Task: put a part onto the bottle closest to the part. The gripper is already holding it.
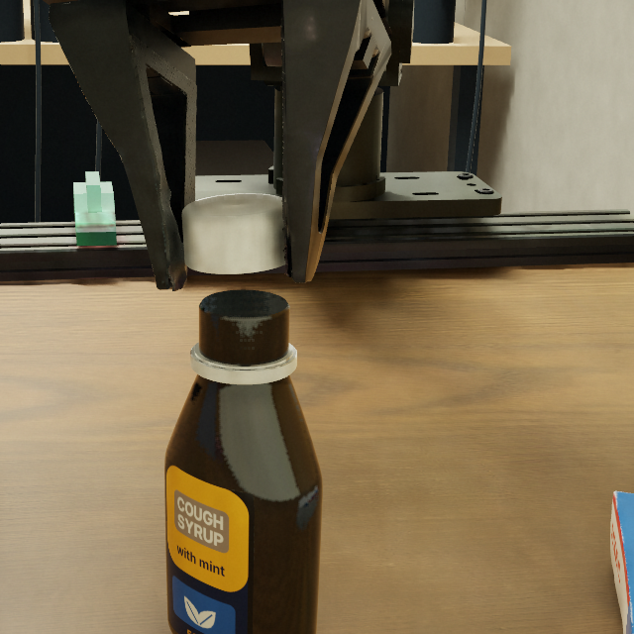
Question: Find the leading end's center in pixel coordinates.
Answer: [239, 259]
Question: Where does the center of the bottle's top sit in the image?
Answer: [244, 303]
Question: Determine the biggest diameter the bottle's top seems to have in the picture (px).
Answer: 90 px
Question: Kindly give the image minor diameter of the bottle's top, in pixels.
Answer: 29 px
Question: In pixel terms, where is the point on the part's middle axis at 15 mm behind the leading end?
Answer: [236, 206]
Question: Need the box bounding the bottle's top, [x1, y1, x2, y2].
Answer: [199, 289, 289, 317]
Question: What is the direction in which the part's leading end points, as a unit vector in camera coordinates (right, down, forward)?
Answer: [0.05, 0.95, 0.31]
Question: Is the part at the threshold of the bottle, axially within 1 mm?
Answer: no
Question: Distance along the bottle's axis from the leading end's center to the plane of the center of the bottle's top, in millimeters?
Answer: 11.2 mm
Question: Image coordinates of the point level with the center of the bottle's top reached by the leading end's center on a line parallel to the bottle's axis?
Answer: [239, 297]
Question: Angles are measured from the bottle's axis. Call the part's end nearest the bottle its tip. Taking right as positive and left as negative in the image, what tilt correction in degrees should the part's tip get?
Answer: -4°
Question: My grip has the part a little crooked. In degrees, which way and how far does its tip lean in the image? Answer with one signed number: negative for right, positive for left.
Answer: -4°
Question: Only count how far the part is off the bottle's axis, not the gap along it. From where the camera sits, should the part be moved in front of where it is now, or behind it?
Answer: in front
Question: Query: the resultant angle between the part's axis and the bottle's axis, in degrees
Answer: 5°
